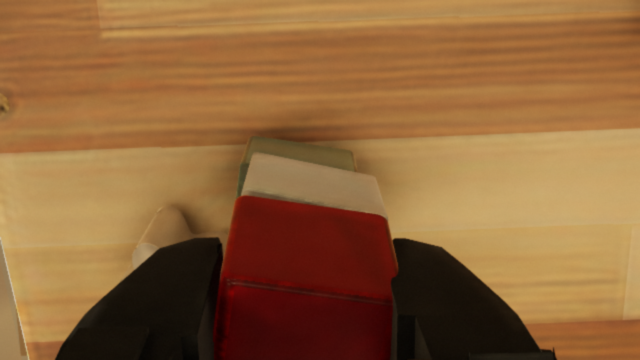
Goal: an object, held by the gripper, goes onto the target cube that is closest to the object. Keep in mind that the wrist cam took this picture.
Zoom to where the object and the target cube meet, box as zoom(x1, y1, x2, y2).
zoom(130, 40, 450, 360)
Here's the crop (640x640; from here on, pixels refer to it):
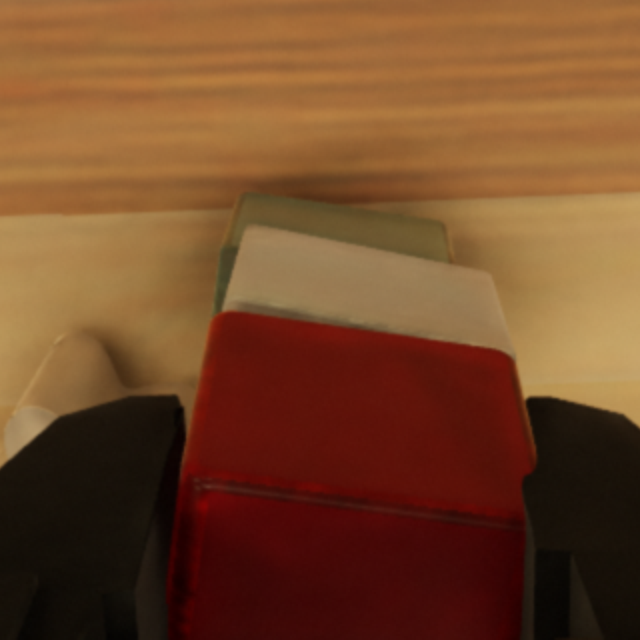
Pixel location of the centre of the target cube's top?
(343,456)
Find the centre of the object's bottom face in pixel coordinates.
(341,457)
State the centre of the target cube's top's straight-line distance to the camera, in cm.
14.8 cm
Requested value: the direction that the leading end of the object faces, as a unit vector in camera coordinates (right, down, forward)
[-0.01, -0.43, 0.90]
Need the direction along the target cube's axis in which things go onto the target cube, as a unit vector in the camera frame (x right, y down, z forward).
[-0.01, -0.31, 0.95]
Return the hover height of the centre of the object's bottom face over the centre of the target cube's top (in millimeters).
4.3 mm
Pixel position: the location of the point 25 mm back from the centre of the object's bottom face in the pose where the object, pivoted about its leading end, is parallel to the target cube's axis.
(337,585)
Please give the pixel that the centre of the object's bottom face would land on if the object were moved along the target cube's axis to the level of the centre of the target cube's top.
(342,439)
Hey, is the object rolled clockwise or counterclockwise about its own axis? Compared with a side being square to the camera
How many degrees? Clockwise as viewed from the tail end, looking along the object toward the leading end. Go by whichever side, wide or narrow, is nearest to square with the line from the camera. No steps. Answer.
Clockwise, 8°
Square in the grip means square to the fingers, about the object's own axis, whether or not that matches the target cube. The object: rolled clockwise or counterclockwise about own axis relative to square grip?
Clockwise
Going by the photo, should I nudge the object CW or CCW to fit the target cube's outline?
Nudge it 3° CW.
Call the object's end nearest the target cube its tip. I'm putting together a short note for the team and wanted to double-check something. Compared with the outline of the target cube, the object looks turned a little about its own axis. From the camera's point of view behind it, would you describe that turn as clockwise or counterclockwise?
Counterclockwise
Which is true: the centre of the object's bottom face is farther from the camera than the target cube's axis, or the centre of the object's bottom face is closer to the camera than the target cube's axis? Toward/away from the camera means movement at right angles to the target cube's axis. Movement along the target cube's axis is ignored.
Closer
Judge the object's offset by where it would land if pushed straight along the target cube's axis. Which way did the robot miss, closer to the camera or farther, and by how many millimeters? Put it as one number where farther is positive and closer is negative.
-1.9 mm
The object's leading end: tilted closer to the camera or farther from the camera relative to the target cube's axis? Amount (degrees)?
Closer, 8°
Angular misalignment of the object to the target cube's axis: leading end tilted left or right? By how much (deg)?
0°
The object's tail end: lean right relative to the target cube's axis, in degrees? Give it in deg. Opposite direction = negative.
0
